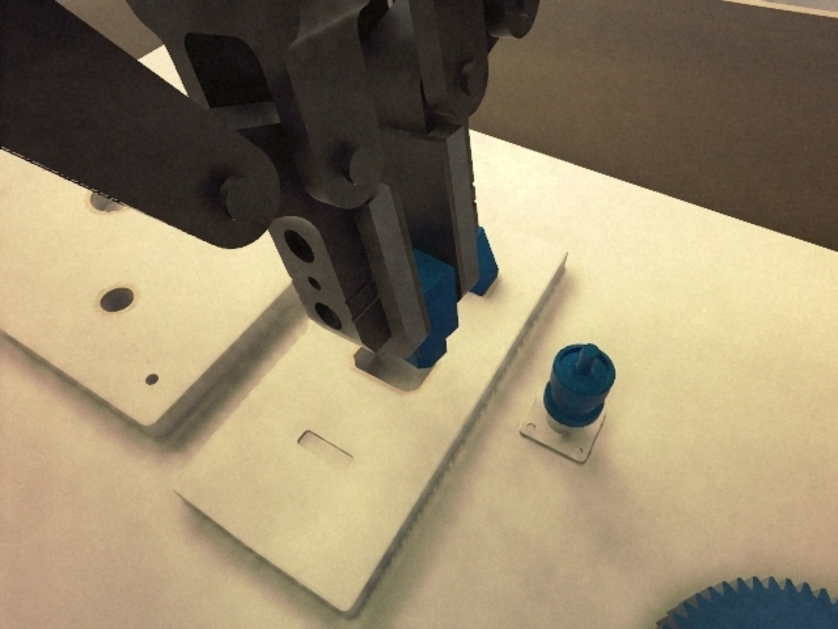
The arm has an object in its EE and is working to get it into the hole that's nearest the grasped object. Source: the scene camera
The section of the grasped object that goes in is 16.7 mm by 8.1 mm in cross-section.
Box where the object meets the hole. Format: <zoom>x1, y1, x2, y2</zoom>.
<zoom>300, 280, 520, 500</zoom>
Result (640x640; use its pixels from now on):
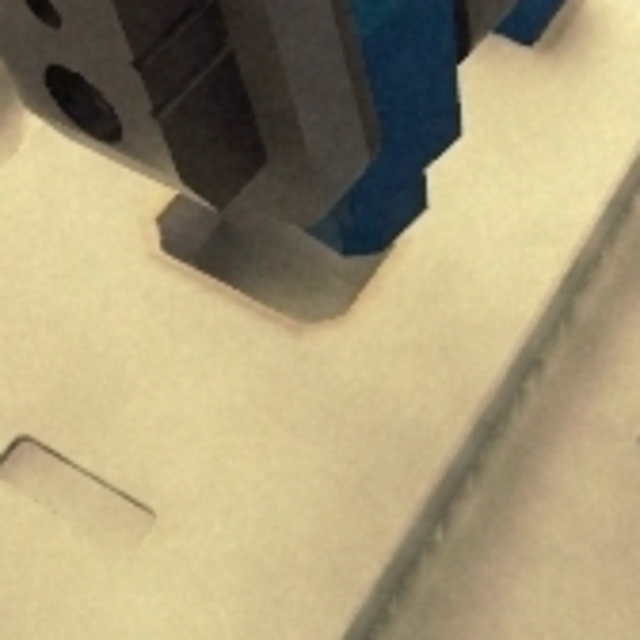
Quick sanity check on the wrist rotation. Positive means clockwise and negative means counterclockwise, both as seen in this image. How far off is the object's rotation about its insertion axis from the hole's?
10.9°
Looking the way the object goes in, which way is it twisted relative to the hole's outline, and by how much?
Clockwise, 10.9°
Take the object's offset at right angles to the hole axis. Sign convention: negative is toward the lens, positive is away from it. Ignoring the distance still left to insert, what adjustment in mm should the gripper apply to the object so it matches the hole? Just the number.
5.6
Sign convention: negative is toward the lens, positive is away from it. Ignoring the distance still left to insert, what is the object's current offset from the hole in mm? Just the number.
-5.6
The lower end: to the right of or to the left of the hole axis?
right
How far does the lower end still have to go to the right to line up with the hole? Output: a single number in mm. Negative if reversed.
-4.7
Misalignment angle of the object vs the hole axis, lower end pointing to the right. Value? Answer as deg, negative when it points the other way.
4.1
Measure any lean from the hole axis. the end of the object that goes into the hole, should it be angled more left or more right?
left
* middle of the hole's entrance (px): (268, 241)
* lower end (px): (319, 188)
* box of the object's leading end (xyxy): [230, 118, 429, 257]
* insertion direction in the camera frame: [0.02, 0.61, 0.79]
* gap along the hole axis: 15.7 mm
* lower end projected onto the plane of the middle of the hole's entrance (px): (326, 289)
